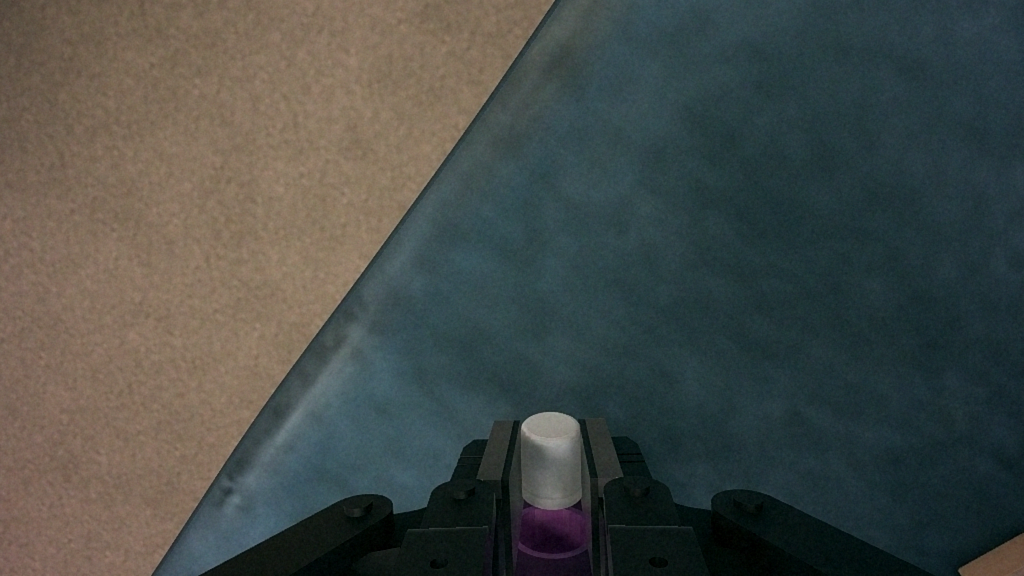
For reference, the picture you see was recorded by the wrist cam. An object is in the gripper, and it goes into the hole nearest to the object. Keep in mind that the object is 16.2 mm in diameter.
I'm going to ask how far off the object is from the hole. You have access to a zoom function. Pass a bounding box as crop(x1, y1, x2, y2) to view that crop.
crop(420, 356, 640, 576)
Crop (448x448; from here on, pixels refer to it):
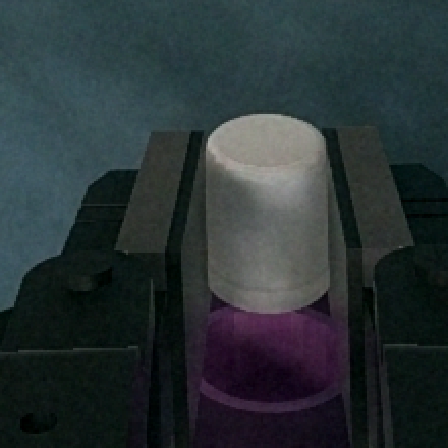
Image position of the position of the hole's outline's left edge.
(191, 351)
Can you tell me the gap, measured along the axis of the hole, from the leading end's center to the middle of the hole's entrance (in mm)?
13.9 mm
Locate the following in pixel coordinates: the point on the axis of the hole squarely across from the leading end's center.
(267, 256)
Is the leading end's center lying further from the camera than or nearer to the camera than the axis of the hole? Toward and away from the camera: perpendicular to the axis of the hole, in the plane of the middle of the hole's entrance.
nearer
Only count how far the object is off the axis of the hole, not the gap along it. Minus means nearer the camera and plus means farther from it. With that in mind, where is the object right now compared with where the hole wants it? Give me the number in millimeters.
-3.5 mm
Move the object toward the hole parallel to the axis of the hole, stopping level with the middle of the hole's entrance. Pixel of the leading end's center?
(269, 369)
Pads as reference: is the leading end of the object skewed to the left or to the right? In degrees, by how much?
left, 1°
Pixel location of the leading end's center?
(268, 271)
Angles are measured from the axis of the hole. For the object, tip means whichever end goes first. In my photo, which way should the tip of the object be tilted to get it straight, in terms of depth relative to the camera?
Toward the camera
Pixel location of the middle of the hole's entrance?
(268, 352)
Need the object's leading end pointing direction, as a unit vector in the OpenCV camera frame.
[0.03, 0.95, 0.30]
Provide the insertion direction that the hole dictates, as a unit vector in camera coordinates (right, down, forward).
[0.02, 0.98, 0.21]
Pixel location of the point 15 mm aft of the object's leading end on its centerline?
(266, 167)
